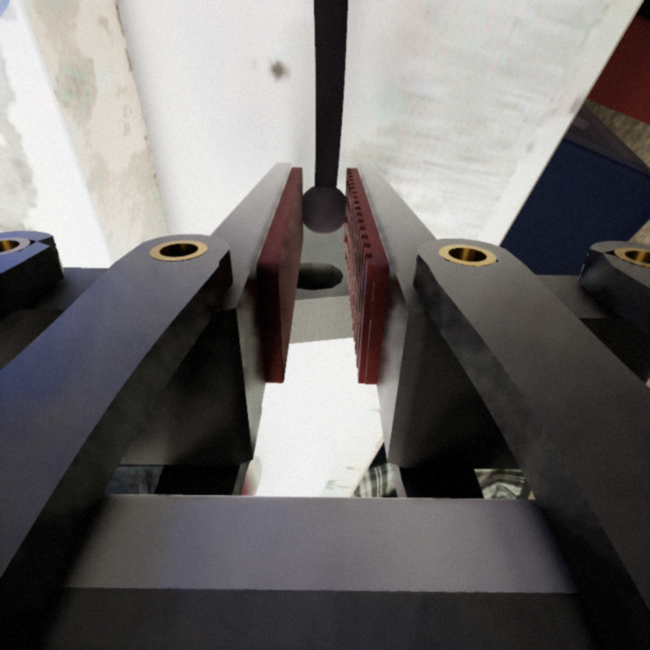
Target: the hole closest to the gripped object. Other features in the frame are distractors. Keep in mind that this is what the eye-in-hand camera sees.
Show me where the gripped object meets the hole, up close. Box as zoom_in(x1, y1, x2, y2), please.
zoom_in(100, 0, 480, 380)
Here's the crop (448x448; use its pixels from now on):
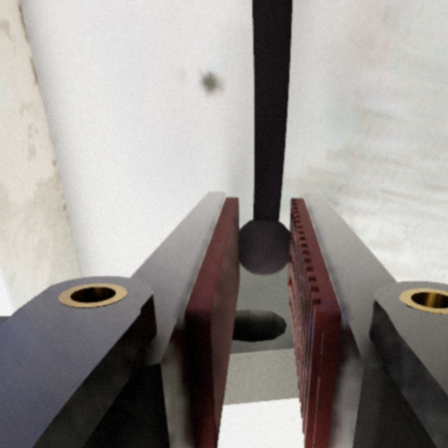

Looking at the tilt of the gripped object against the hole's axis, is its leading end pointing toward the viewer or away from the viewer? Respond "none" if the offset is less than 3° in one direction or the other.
toward

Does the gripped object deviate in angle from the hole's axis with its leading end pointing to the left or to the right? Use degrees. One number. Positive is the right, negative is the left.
-0.3

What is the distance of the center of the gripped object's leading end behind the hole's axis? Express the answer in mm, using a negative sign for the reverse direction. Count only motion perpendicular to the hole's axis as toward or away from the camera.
3.1

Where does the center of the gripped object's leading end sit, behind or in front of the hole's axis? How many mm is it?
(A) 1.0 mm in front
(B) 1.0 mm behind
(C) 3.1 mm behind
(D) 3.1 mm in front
C

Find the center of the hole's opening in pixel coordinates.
[251, 325]

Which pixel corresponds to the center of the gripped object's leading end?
[264, 274]

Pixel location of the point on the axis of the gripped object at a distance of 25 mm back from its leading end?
[264, 170]

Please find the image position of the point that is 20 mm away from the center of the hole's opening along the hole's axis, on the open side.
[250, 256]

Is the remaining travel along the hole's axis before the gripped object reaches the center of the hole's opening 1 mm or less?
no

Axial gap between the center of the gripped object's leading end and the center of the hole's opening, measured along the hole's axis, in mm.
13.4 mm

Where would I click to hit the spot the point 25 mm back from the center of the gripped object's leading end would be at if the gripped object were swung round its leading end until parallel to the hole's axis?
[264, 173]

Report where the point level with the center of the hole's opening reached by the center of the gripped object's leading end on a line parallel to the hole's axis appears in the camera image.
[263, 318]

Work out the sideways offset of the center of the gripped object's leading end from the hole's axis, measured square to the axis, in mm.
4.6
